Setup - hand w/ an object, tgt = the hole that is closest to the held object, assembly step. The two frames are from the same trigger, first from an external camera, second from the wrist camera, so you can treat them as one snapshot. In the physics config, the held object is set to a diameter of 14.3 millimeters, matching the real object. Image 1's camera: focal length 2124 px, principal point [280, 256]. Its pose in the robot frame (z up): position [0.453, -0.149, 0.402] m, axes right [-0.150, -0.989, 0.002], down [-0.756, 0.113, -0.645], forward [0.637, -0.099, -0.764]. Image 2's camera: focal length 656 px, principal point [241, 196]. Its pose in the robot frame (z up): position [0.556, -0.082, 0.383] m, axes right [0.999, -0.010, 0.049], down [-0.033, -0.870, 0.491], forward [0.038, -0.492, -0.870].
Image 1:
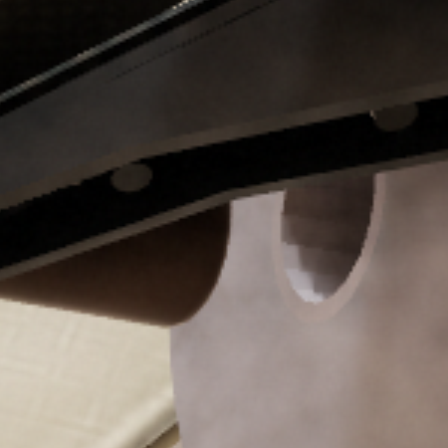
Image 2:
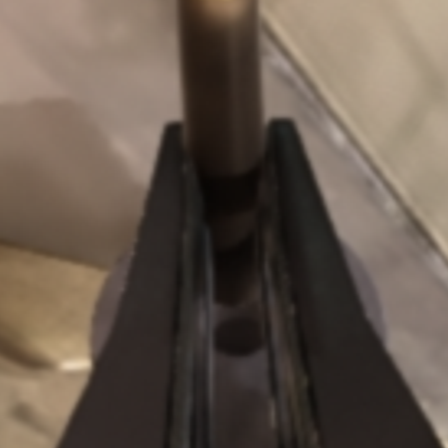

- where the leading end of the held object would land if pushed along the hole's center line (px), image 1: [298, 254]
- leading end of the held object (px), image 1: [199, 238]
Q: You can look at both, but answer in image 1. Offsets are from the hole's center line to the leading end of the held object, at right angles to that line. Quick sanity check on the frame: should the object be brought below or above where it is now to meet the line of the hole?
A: Above
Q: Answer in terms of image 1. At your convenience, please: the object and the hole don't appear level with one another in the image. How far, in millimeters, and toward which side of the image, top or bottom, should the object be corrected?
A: Toward the top, 4.2 mm
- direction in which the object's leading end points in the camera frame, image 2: [0.02, 0.58, 0.82]
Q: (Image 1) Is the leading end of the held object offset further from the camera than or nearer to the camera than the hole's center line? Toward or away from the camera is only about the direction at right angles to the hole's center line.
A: further
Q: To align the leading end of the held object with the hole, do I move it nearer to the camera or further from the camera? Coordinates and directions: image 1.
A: nearer
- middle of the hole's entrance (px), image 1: [326, 203]
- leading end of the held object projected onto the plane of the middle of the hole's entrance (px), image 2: [233, 297]
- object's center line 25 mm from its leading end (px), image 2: [228, 206]
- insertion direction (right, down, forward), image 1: [0.89, 0.14, 0.43]
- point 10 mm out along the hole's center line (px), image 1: [208, 183]
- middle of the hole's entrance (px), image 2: [238, 321]
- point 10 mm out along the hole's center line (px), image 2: [236, 298]
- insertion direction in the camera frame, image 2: [0.02, 0.58, 0.81]
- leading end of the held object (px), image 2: [232, 277]
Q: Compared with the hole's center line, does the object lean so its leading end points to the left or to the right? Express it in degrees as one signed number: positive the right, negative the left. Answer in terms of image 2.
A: 0
